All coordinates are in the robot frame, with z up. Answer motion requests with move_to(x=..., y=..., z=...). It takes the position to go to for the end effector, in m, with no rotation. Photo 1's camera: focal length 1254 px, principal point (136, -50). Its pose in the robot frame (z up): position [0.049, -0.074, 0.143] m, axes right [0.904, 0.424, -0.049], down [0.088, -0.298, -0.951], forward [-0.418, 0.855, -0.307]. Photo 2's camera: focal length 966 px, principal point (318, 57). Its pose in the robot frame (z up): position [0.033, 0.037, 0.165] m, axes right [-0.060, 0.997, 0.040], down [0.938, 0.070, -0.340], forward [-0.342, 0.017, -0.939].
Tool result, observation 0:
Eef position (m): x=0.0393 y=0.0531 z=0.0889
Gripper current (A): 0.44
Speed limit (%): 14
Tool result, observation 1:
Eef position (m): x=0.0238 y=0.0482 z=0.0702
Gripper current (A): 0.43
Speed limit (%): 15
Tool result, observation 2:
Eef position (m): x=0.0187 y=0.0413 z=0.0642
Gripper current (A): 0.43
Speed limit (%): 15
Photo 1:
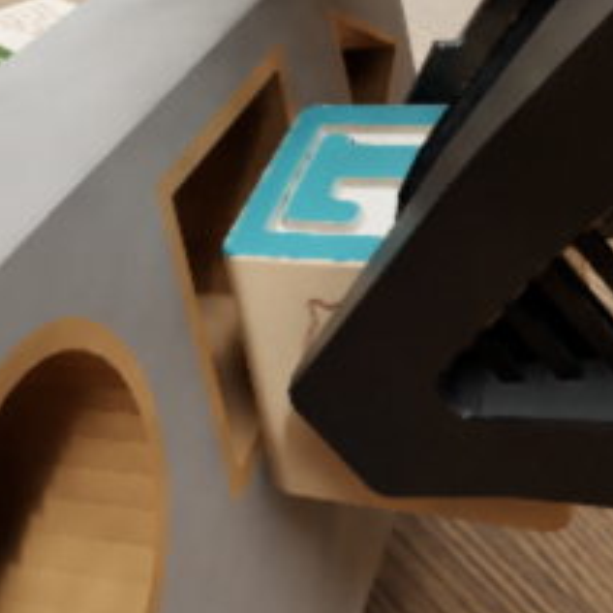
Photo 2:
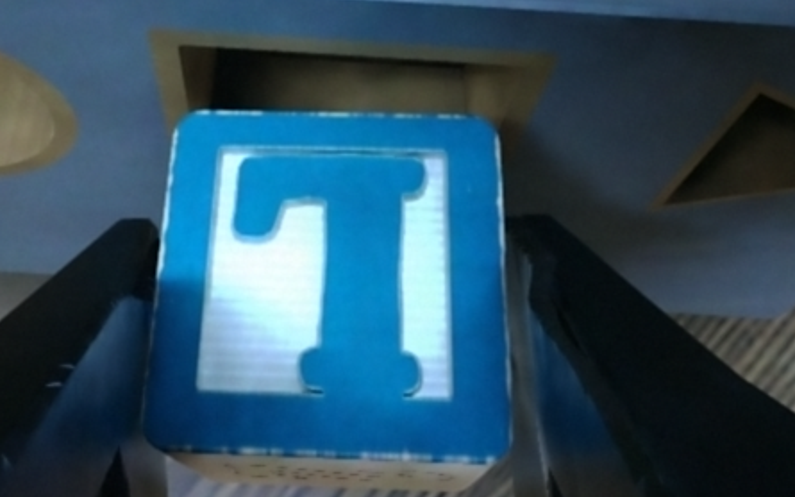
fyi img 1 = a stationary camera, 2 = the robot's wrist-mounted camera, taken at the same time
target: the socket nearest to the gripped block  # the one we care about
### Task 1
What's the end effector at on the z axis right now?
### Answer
0.0642
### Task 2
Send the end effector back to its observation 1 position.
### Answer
move_to(x=0.0238, y=0.0482, z=0.0702)
